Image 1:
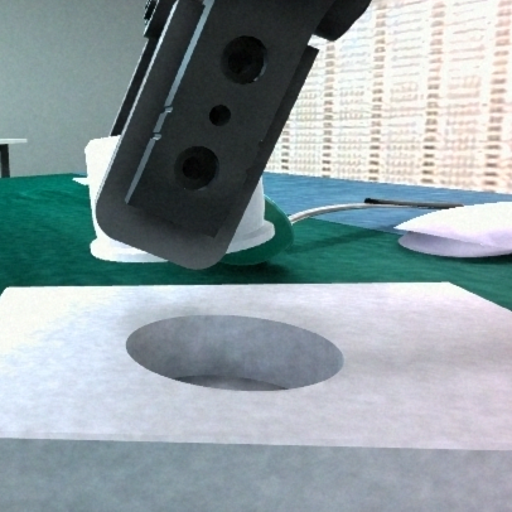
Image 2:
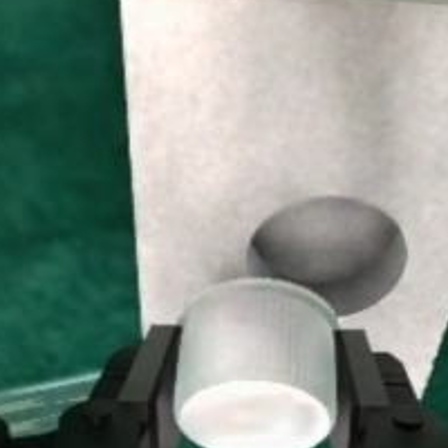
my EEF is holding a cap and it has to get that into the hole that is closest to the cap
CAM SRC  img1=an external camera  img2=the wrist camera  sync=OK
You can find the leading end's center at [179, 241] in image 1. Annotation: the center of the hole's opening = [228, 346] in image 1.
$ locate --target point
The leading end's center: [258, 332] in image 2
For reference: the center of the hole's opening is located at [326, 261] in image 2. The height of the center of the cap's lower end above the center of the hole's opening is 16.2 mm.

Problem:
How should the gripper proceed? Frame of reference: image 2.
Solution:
Tilt the cap's tail end 5.9 degrees towards the camera, pivoting on its leading end. Shift the cap 15.2 mm right and 5.0 mm towards the camera. Then push it straight in.
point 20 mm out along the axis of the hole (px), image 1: [230, 234]
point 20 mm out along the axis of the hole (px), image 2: [331, 326]
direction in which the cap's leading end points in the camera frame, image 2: [0.02, -0.77, 0.64]
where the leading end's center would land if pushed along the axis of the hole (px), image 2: [259, 281]
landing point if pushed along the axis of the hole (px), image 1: [179, 320]
